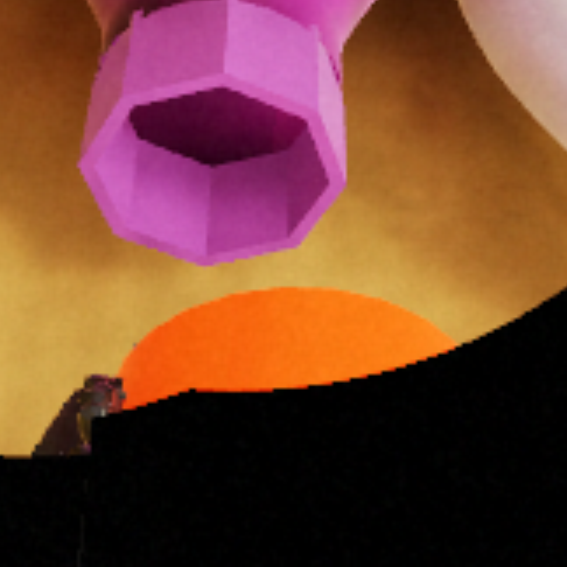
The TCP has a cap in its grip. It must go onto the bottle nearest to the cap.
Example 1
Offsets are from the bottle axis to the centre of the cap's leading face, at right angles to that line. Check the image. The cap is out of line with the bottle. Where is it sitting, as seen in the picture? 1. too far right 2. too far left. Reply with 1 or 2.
1
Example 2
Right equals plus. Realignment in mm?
-7.9 mm
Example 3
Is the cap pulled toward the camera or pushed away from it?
pushed
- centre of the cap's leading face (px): (296, 410)
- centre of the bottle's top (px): (213, 175)
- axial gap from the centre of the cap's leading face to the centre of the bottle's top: 22.2 mm
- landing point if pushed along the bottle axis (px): (296, 209)
